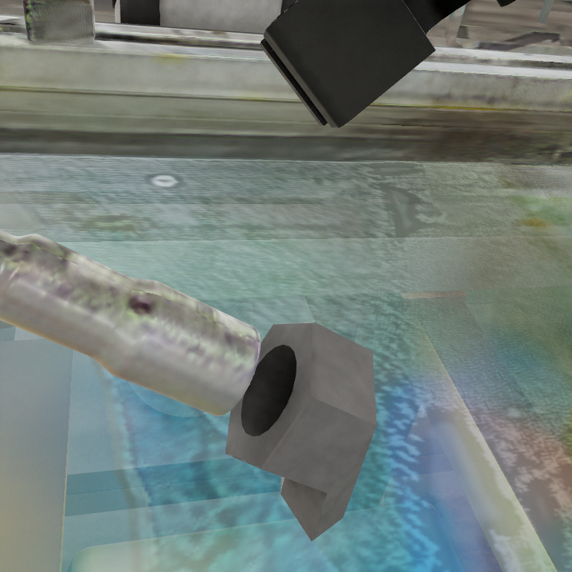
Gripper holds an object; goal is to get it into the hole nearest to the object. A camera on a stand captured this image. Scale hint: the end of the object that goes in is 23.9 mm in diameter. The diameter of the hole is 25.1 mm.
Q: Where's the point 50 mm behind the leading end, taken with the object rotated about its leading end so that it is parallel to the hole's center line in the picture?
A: (42, 288)

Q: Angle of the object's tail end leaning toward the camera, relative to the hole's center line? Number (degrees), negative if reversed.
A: -1

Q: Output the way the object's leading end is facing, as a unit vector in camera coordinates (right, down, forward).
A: [0.81, 0.43, 0.40]

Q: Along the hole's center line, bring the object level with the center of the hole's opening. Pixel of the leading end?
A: (271, 386)

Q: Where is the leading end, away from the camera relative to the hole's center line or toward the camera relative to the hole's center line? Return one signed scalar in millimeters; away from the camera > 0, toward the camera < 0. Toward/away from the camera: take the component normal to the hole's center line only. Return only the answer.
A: -2

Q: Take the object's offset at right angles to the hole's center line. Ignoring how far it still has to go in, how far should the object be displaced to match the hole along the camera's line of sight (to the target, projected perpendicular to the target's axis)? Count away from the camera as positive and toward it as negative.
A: +2 mm

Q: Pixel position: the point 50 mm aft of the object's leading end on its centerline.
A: (43, 286)

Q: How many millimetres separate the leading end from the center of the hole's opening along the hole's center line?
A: 11 mm

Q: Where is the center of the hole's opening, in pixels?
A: (267, 389)

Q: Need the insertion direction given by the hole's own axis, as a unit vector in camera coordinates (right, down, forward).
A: [0.81, 0.42, 0.41]

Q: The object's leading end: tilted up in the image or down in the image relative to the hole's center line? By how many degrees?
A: down, 1°

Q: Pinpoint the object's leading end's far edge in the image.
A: (219, 364)
